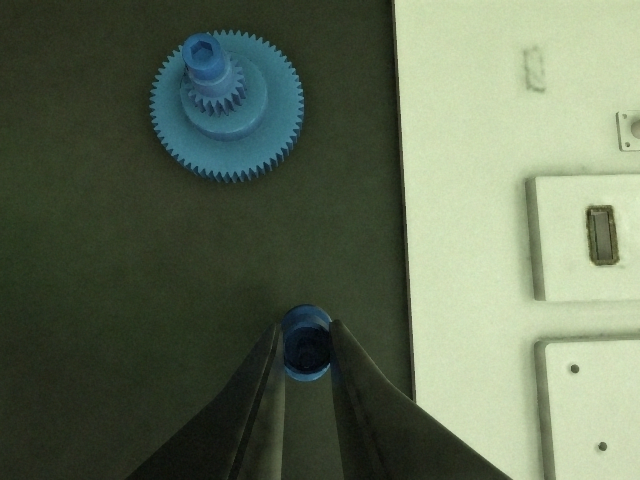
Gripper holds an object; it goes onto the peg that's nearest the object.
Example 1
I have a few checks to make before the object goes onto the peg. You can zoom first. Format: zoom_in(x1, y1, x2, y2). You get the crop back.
zoom_in(220, 230, 430, 440)
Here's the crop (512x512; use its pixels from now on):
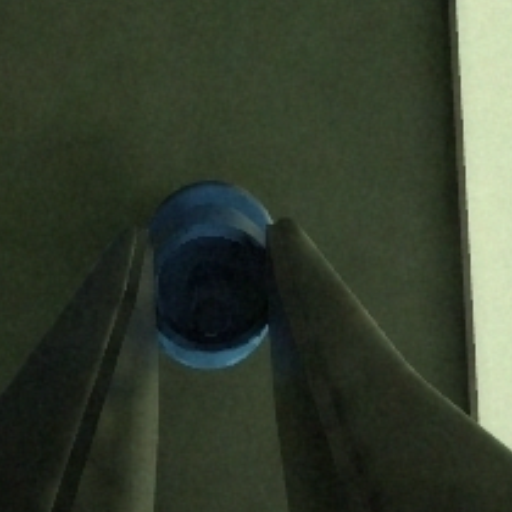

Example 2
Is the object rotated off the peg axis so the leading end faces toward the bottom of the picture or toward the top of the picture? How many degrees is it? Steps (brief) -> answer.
Leading end at (210,242)
20 mm back along its center line: (211,309)
If it were straight, that would be at (213,260)
The difference has a component of 49.3 px toward the bottom of the picture
At about 11.02 px/mm, that's 49.3 / 11.02 = 4.5 mm
Its rear end leans asin(4.5 / 20) = 13° that way, so its leading end points toward the top of the picture
Answer: 13 degrees up

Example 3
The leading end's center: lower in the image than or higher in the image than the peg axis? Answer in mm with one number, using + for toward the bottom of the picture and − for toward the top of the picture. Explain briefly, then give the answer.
Leading end at (210,242), peg at (209,303)
Gap along the axis ≈ 16.4 mm
Pushed straight on, it lands at (209,232)
Its miss has a component of 71.3 px toward the top of the picture
Scale that way ≈ 8.2 px/mm
Offset = 71.3 / 8.2 = 8.7 mm
Answer: -8.7

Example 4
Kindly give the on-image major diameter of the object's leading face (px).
131

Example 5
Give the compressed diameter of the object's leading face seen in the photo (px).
126

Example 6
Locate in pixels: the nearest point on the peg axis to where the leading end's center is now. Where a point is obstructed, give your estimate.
(210,323)
